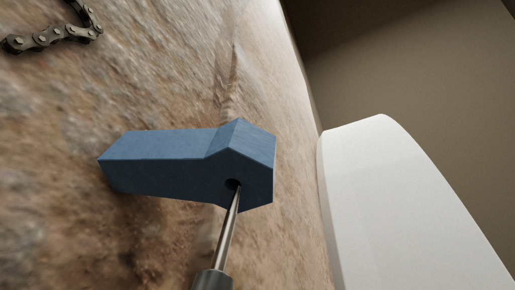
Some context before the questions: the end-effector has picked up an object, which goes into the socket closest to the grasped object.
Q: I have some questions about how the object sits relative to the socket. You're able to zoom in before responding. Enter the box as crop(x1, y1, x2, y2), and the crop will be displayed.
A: crop(180, 150, 280, 250)
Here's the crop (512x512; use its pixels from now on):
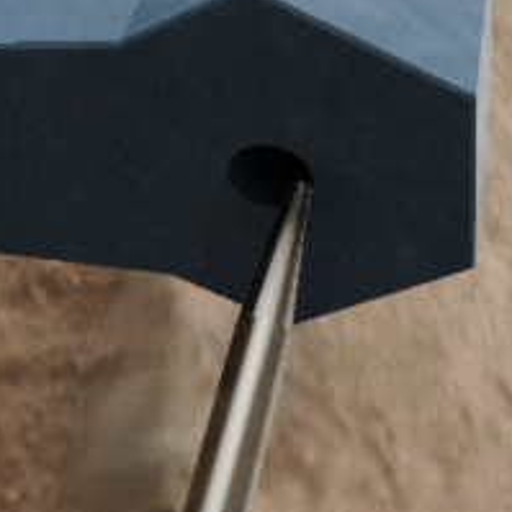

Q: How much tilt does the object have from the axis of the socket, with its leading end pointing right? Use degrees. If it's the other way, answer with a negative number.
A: 0

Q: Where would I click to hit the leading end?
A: [299, 186]

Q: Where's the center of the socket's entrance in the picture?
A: [270, 177]

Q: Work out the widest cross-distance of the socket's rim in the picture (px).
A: 87 px

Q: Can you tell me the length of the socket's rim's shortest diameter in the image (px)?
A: 61 px

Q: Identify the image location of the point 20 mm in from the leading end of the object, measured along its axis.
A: [264, 328]

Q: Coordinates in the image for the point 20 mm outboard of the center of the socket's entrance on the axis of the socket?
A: [231, 315]

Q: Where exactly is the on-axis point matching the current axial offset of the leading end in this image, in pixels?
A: [269, 181]

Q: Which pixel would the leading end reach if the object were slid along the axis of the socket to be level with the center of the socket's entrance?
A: [300, 182]
